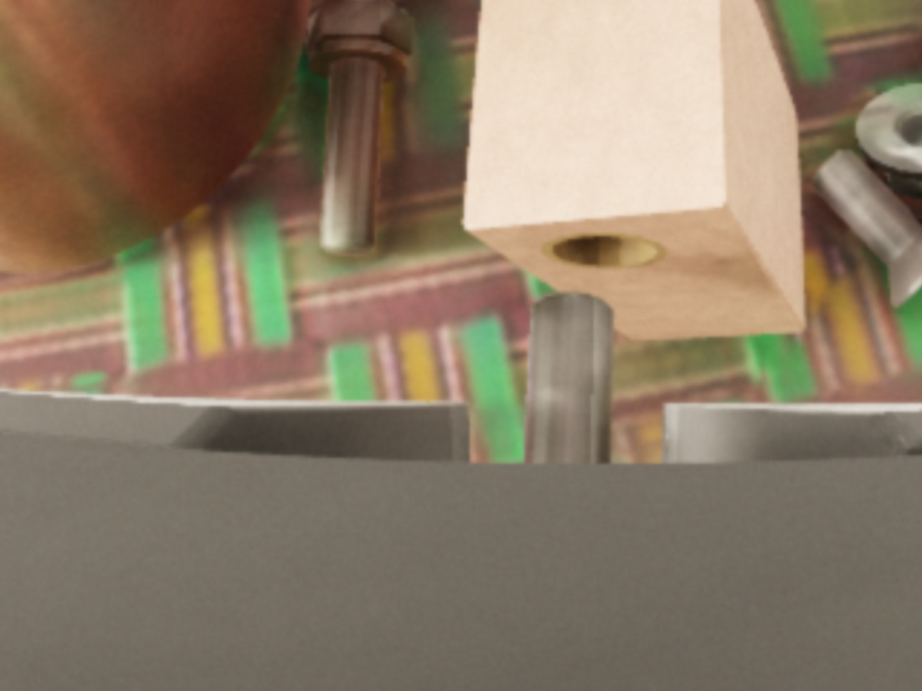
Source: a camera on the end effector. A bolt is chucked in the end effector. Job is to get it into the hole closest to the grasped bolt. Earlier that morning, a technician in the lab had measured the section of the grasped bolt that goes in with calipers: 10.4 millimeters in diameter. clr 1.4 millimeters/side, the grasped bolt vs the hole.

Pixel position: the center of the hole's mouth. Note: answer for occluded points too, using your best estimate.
(604, 252)
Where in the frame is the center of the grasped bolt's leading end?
(572, 301)
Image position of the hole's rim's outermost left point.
(551, 250)
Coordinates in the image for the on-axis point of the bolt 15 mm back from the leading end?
(568, 420)
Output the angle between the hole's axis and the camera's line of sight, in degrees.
73 deg
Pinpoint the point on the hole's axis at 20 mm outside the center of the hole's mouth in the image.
(599, 410)
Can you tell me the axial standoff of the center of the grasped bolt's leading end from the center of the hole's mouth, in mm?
6.6 mm
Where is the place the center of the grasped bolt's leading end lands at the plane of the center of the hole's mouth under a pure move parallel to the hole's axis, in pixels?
(574, 250)
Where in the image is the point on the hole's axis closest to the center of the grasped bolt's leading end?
(602, 303)
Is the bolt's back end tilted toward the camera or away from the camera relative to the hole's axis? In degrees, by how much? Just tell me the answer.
Toward, 4 deg
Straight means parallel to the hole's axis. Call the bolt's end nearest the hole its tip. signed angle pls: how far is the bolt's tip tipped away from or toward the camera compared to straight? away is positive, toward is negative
+4°
